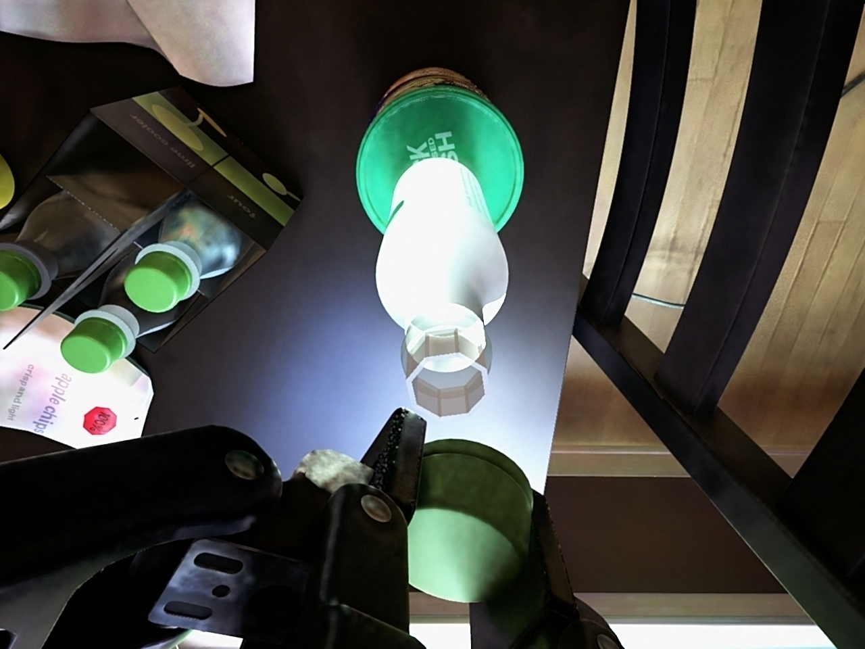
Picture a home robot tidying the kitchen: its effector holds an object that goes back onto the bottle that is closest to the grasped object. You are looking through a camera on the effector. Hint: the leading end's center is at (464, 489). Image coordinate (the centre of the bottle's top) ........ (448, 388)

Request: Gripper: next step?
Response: Swing the object's back end 13° right, pivoting on its leading end. Shift the object 2.1 mm left. Then slide it straight on.
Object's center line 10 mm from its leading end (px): (455, 529)
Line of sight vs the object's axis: 48°
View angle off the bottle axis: 37°

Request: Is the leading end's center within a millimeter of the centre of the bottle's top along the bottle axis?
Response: No
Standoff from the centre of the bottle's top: 33.4 mm
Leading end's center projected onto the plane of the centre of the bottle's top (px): (456, 389)
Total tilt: 13°
